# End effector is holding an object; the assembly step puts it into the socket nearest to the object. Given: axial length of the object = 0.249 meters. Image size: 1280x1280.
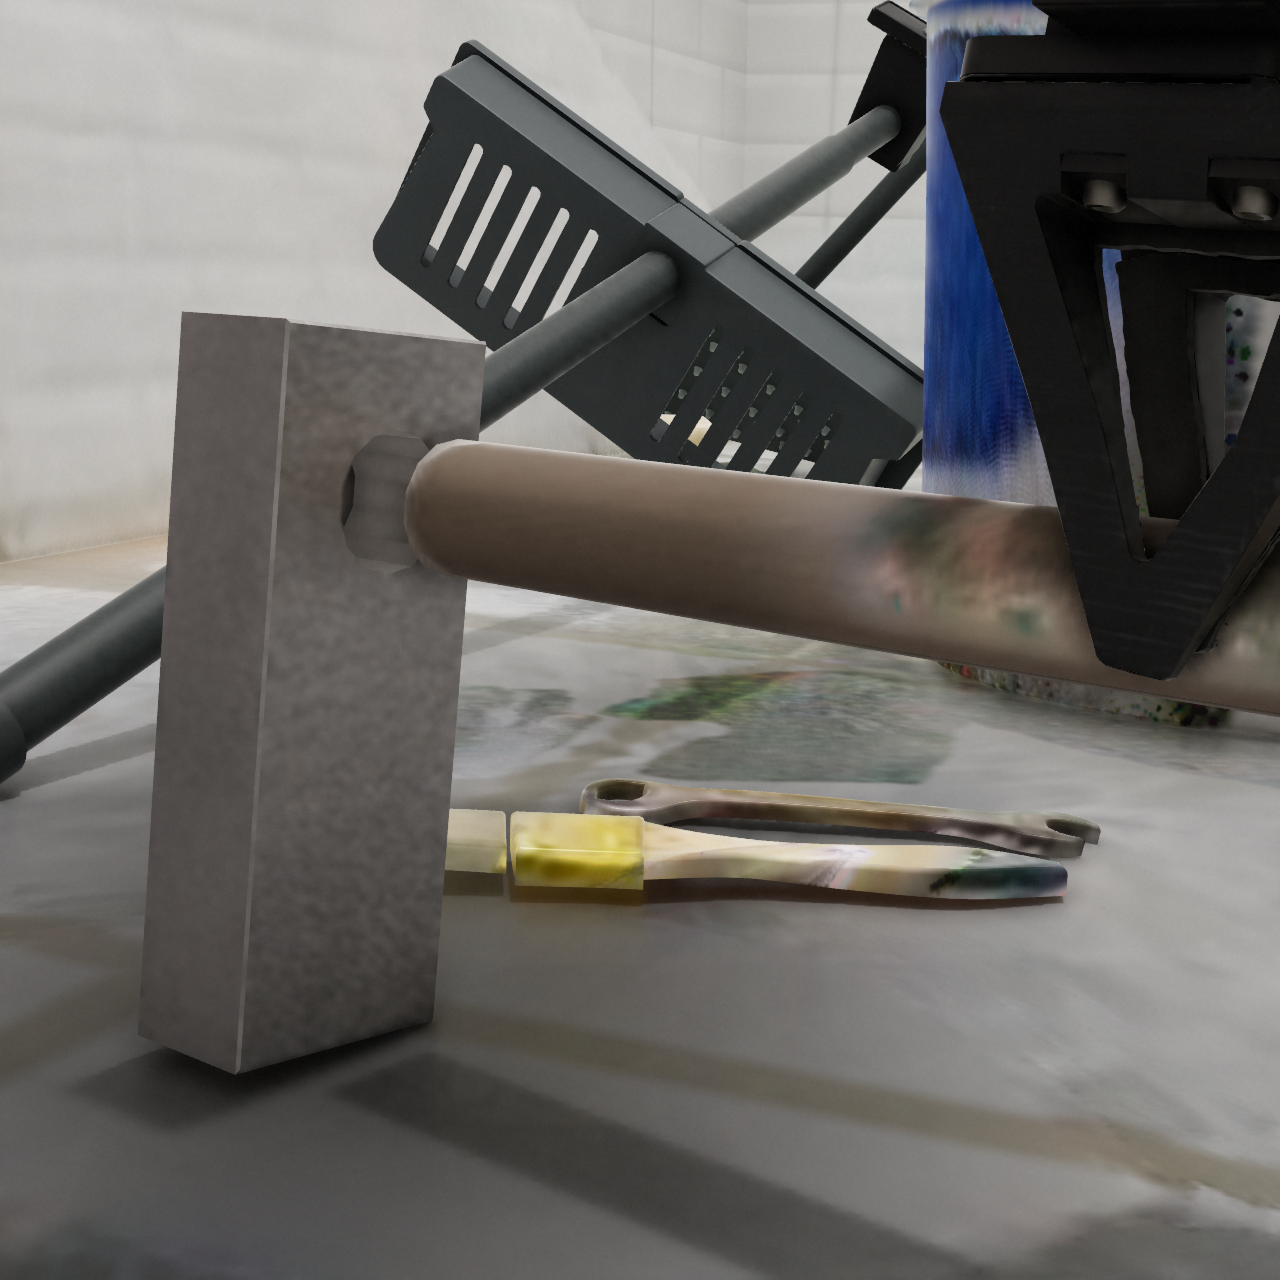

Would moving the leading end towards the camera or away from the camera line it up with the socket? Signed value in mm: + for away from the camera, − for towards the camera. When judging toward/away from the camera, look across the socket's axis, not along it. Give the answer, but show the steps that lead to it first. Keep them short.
Leading end at (451, 507), socket at (393, 502)
Gap along the axis ≈ 6.6 mm
Pushed straight in, it lands at (425, 503)
Its miss has a component of 32.9 px away from the camera
Scale that way ≈ 3.68 px/mm
Offset = 32.9 / 3.68 = 8.9 mm
=> -8.9
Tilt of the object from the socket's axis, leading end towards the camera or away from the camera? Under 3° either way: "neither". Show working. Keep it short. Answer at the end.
If it were straight, the object would be seen about 47° from end-on
It's seen about 48° from end-on
Its rear end leans 48 - 47 = 1° away from the camera, so its leading end points towards the camera
=> neither
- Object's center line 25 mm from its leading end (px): (552, 521)
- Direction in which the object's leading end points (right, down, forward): [-0.79, -0.14, 0.59]
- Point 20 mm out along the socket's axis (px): (471, 513)
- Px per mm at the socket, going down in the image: 5.3
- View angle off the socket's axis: 46°
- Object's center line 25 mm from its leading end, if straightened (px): (551, 521)
